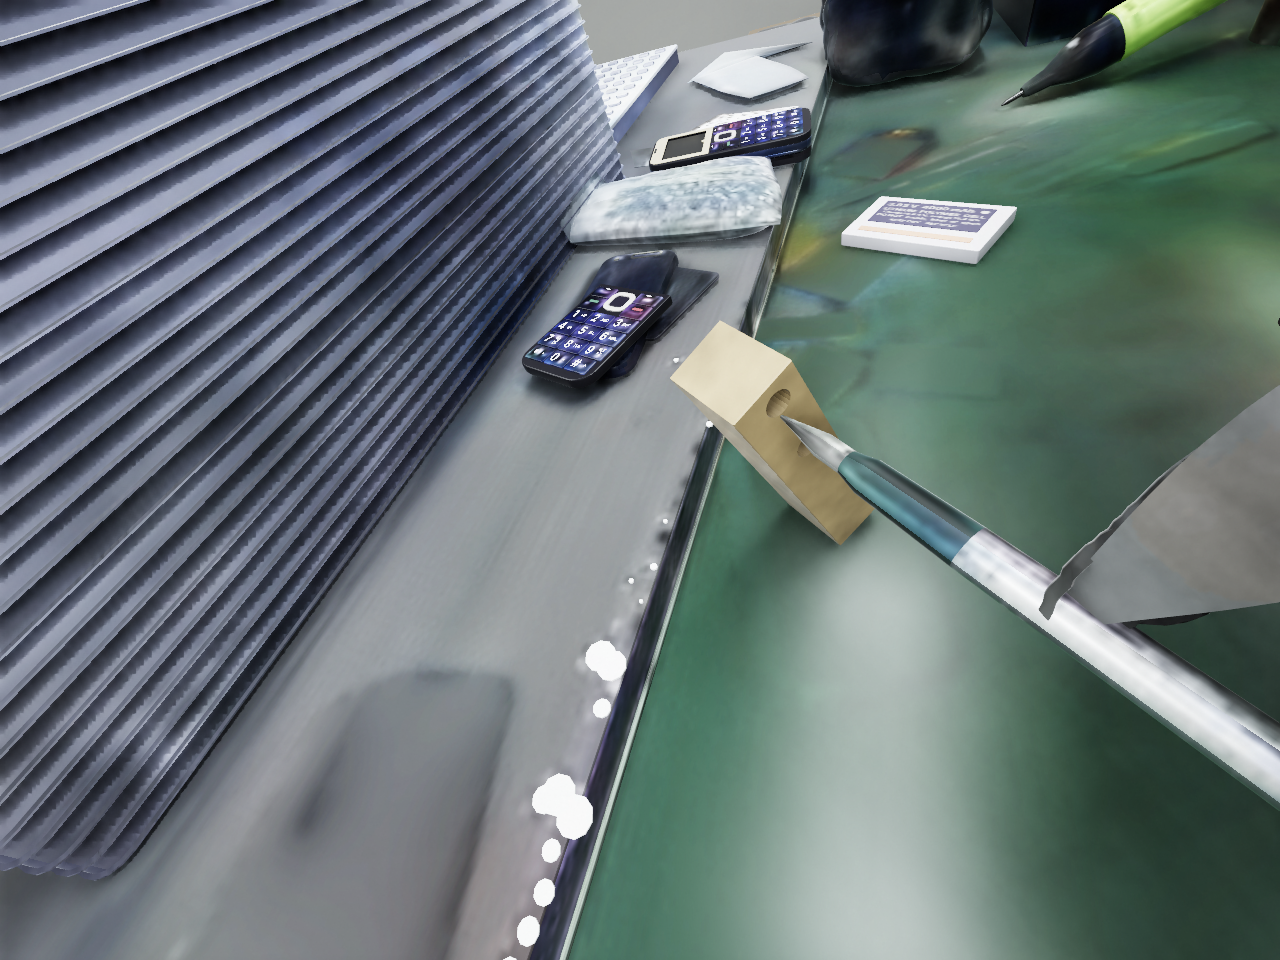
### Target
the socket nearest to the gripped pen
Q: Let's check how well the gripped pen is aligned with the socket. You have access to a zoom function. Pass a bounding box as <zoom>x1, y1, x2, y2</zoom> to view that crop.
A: <zoom>720, 360, 860, 500</zoom>
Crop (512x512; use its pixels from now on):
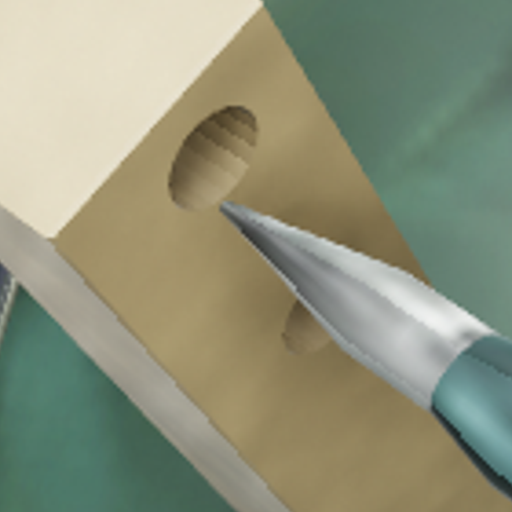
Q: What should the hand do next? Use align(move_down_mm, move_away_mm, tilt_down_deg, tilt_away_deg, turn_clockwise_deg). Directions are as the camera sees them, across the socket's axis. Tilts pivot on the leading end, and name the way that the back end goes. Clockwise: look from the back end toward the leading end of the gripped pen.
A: align(-2.3, -1.7, -1, -5, 0)
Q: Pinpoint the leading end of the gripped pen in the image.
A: [224, 205]
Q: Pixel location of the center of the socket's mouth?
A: [213, 159]
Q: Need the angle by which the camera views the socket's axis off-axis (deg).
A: 54
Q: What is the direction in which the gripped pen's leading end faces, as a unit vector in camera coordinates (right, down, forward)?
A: [-0.56, -0.58, 0.60]
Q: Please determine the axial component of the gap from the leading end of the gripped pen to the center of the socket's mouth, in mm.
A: 1.9
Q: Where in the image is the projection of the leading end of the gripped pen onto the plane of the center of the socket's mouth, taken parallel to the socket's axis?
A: [206, 193]
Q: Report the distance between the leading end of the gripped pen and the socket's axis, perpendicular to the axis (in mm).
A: 2.9
